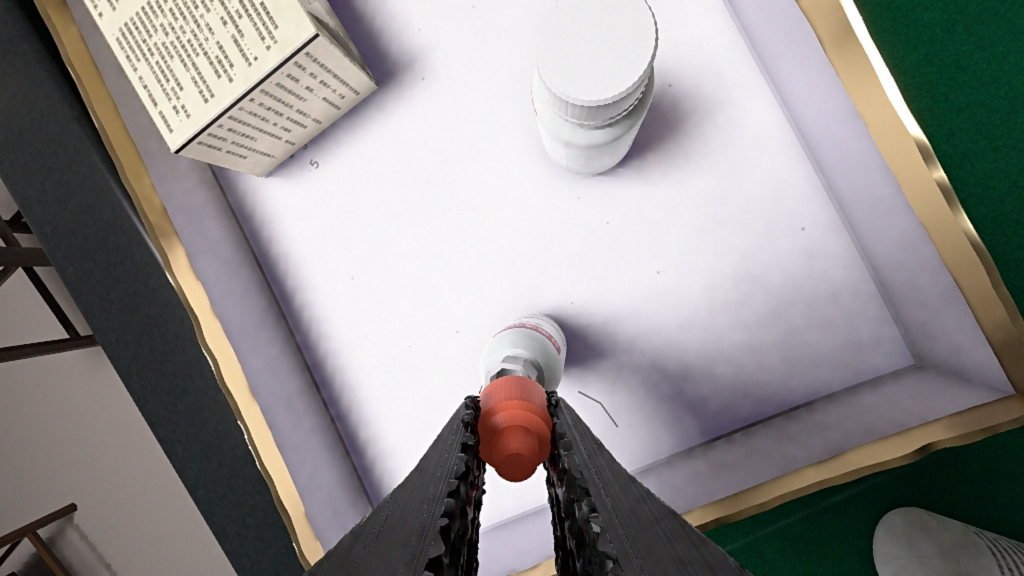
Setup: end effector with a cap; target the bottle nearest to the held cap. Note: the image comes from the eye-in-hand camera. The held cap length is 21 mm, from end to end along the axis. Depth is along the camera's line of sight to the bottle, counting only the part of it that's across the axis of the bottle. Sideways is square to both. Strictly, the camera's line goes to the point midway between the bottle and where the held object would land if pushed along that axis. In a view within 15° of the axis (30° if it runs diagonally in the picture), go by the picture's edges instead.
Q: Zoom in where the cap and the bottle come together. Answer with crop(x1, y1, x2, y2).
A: crop(450, 340, 610, 500)
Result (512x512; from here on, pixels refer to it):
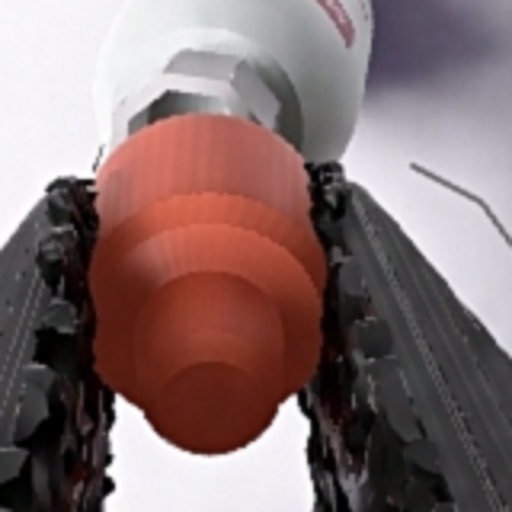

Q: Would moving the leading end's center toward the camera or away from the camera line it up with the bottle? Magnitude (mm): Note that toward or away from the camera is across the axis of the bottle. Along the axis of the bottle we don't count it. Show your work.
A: Leading end at (204, 224), bottle at (187, 156)
Gap along the axis ≈ 8.8 mm
Pushed straight on, it lands at (220, 186)
Its miss has a component of 11.7 px away from the camera
Scale that way ≈ 11.44 px/mm
Offset = 11.7 / 11.44 = 1.0 mm
=> Toward, 1.0 mm

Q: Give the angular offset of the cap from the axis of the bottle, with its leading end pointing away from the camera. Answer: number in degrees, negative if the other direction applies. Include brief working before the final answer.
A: Leading end at (204, 224)
20 mm back along its center line: (210, 397)
If it were straight, that would be at (152, 346)
The difference has a component of 22.3 px away from the camera
At about 15.43 px/mm, that's 22.3 / 15.43 = 1.4 mm
Its back end leans asin(1.4 / 20) = 4° that way, so its leading end points toward the camera
=> -4

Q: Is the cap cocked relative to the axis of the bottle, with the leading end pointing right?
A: No
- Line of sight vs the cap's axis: 30 degrees
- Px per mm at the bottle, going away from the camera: 11.4
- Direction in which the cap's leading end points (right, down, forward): [-0.02, -0.22, 0.98]
